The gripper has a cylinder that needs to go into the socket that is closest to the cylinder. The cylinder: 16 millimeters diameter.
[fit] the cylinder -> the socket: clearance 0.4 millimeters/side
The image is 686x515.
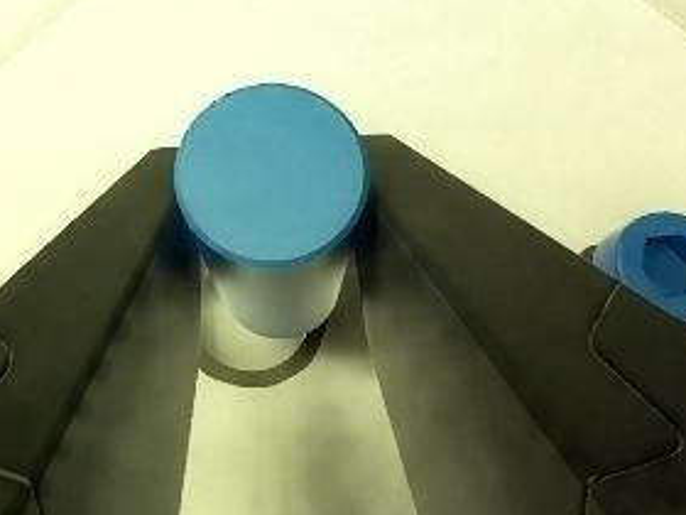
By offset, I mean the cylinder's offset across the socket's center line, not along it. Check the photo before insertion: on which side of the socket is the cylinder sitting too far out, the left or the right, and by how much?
The right, 4 mm

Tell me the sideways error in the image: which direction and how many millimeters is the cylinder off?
Right, 4 mm

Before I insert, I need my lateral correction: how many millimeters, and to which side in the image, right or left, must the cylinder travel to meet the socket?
4 mm, left

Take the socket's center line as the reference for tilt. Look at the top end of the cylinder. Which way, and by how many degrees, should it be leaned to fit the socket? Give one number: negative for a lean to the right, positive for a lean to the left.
-3°

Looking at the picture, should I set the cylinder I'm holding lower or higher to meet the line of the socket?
lower

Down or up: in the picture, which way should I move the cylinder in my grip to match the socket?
down

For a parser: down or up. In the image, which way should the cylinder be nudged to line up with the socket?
down
